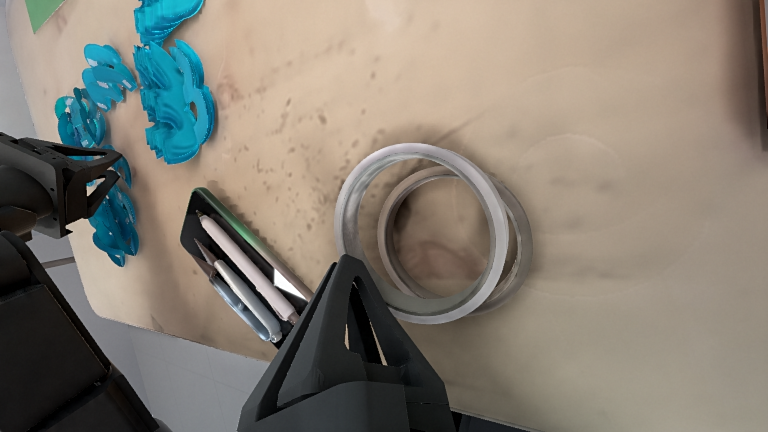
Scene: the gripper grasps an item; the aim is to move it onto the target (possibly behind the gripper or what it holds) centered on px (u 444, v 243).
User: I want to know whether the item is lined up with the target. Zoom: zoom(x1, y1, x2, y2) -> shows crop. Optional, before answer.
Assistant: zoom(250, 50, 610, 410)
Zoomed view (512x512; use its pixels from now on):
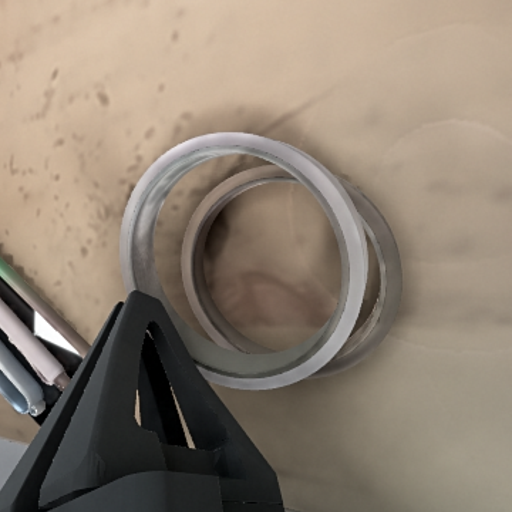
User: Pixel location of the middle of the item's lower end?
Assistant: (238, 257)
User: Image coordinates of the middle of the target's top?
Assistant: (276, 275)
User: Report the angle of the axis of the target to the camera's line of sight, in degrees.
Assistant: 21.9
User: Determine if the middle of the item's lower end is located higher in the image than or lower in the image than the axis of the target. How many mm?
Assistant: 7 mm higher
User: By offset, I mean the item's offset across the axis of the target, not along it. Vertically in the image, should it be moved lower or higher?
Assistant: Lower
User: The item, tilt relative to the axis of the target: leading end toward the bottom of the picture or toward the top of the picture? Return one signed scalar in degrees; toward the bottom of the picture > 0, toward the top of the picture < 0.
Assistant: 0.7
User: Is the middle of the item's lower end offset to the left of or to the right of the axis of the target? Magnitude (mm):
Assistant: 14 mm left
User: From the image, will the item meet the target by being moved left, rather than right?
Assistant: No
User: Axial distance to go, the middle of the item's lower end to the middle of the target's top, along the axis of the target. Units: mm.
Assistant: 6 mm
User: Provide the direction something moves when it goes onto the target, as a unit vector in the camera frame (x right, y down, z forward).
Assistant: [0.47, -0.16, 0.87]
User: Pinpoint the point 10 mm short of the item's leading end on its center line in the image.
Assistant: (228, 262)
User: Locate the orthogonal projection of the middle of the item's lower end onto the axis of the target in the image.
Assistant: (271, 279)
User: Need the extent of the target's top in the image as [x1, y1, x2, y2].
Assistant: [181, 164, 401, 379]
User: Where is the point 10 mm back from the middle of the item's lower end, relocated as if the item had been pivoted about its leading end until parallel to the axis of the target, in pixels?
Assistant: (228, 262)
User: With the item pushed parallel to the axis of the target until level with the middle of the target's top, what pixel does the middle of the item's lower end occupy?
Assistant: (243, 254)
